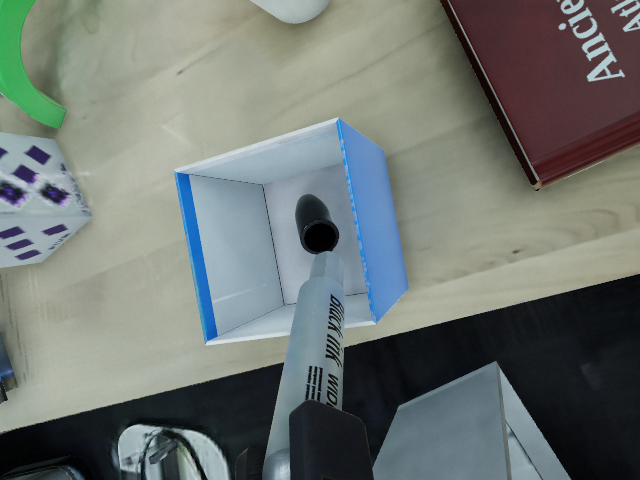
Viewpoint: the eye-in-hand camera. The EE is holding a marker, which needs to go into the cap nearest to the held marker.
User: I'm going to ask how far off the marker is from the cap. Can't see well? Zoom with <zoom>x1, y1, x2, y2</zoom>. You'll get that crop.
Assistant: <zoom>230, 180, 400, 350</zoom>
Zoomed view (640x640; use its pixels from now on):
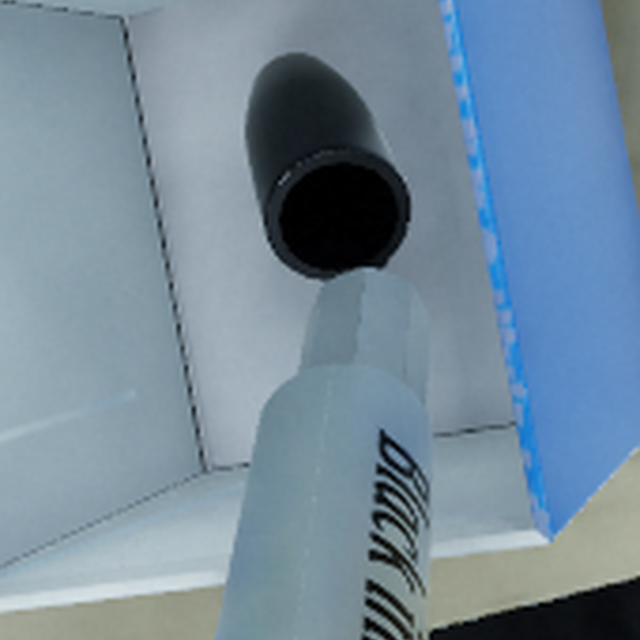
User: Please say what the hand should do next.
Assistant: Tilt the marker's rear end 13 degrees to the right and 4 degrees further from the camera, pivoting on its leading end. Move the marker 1.6 mm nearer to the camera. Then push it straight in.
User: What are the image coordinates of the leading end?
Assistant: [369, 319]
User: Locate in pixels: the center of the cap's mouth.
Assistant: [339, 217]
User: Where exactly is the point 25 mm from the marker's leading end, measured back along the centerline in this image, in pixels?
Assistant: [357, 426]
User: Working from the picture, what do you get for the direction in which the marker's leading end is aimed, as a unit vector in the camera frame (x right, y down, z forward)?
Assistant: [0.07, -0.46, 0.89]
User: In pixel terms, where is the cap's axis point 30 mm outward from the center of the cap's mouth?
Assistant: [375, 321]
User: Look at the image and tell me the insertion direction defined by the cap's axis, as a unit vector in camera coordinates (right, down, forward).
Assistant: [-0.16, -0.46, 0.88]
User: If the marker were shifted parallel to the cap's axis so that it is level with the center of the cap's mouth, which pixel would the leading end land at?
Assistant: [337, 228]
